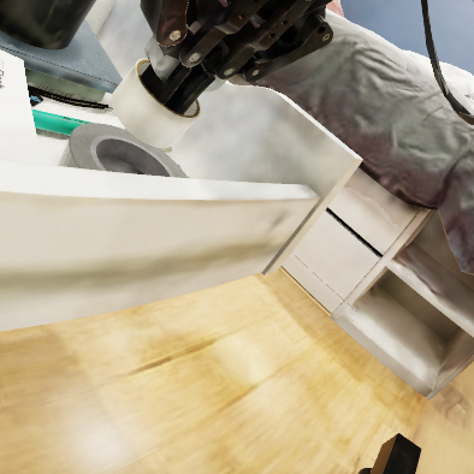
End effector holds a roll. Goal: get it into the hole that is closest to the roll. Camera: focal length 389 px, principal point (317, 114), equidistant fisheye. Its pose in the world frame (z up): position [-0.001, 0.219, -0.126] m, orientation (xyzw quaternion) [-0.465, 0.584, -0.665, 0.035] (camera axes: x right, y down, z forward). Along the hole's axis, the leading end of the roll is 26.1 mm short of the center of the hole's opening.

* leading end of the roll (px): (145, 116)
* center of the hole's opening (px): (134, 165)
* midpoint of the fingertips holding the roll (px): (152, 108)
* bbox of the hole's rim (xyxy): [96, 138, 171, 194]
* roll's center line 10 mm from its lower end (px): (155, 104)
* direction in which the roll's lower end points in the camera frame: [-0.72, 0.66, 0.21]
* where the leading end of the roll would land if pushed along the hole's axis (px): (124, 153)
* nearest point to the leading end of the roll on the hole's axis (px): (155, 128)
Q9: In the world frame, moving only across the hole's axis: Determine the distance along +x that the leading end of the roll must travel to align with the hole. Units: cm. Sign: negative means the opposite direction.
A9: -1.0
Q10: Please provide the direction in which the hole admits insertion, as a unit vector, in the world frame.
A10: [0.00, 0.00, -1.00]
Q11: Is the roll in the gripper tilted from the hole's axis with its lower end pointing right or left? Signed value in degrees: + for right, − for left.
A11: -9
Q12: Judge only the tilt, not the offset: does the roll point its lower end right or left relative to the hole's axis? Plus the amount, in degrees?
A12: 9 degrees left
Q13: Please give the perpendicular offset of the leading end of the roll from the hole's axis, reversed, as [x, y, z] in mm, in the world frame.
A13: [-9.8, -4.2, 0.0]
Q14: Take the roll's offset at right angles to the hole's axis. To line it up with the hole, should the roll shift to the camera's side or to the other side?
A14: the camera's side
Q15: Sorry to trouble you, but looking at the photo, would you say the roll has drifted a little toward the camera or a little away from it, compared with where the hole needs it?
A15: away
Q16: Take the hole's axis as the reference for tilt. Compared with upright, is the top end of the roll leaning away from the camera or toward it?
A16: toward
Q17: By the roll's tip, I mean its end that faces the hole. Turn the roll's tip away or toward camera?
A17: toward
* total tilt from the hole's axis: 13 degrees
